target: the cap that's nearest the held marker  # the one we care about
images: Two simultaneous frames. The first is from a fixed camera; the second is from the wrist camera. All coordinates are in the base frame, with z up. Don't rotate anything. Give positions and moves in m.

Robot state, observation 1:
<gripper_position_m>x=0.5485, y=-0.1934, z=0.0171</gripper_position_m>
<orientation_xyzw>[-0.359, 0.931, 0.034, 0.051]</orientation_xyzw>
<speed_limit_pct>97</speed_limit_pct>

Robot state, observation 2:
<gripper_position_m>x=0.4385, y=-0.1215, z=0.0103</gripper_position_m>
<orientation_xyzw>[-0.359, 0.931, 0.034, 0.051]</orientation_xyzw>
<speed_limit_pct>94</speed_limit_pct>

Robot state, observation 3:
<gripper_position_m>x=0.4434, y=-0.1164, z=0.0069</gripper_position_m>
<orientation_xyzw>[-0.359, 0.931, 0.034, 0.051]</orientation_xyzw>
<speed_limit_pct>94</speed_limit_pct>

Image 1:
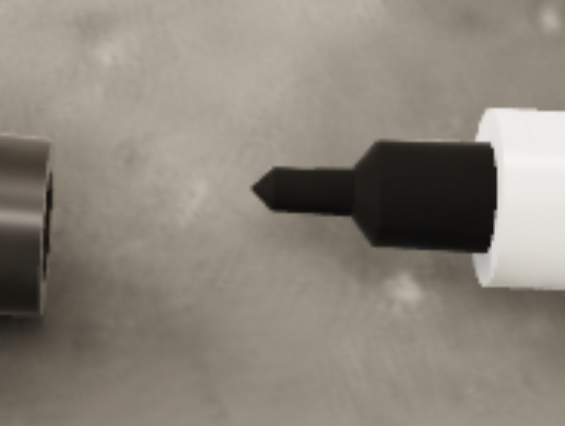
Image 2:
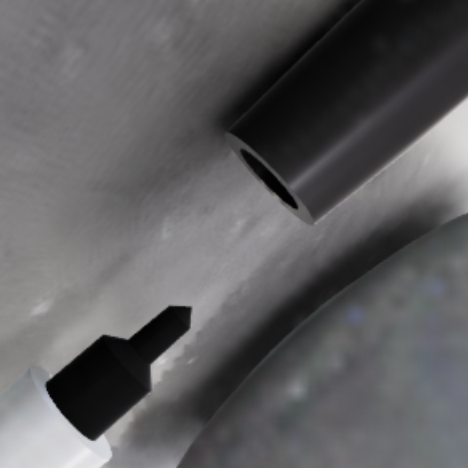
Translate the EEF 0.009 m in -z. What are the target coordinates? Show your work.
Now at x=0.4434, y=-0.1164, z=0.0069
Move by x=0.0000, y=0.0000, z=-0.0090
x: 0.4434 + 0.0000 = 0.4434
y: -0.1164 + 0.0000 = -0.1164
z: 0.0069 - 0.0090 = -0.0021
Final answer: x=0.4434, y=-0.1164, z=-0.0021

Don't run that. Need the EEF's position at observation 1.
x=0.5485, y=-0.1934, z=0.0171

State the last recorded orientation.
[-0.359, 0.931, 0.034, 0.051]
